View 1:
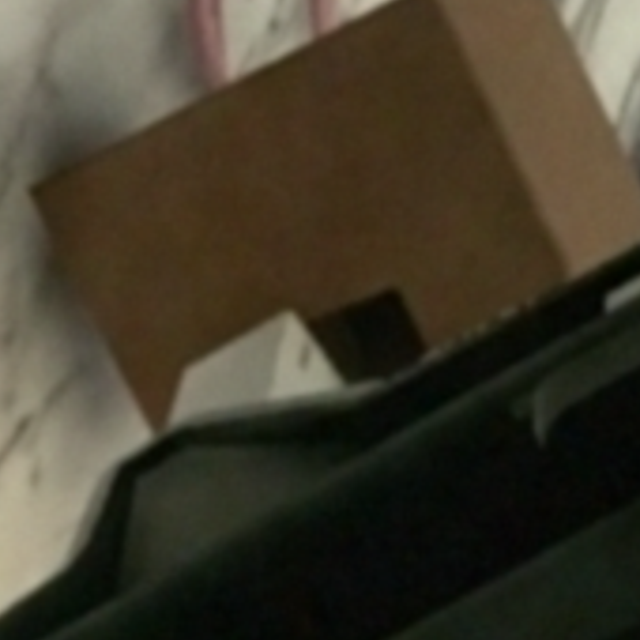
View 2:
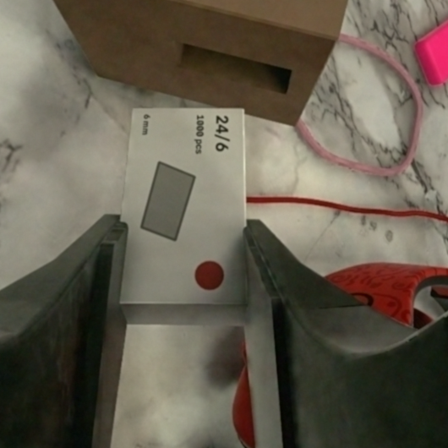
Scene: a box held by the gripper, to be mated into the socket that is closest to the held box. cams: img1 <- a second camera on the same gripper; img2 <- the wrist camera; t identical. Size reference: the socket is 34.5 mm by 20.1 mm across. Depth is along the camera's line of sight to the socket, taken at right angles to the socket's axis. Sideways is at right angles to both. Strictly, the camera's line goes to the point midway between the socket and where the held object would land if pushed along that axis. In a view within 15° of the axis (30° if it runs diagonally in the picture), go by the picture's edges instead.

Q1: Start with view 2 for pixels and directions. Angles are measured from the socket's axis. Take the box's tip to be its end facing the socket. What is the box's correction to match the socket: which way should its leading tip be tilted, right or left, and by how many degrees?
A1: Right, 11 degrees

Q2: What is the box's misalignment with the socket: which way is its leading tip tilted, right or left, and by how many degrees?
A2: Left, 11 degrees

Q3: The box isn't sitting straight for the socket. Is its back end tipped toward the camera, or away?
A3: Toward

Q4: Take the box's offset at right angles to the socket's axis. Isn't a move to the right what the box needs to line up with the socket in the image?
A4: Yes

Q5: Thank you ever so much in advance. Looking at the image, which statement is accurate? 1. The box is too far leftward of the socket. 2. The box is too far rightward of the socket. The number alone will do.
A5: 1

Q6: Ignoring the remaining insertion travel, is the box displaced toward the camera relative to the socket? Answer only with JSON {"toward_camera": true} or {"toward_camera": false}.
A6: {"toward_camera": true}

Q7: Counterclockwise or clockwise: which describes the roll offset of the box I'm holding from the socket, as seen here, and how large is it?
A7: Counterclockwise, 2°.

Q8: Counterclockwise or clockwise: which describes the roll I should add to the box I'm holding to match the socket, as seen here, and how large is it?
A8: Clockwise, 2°.
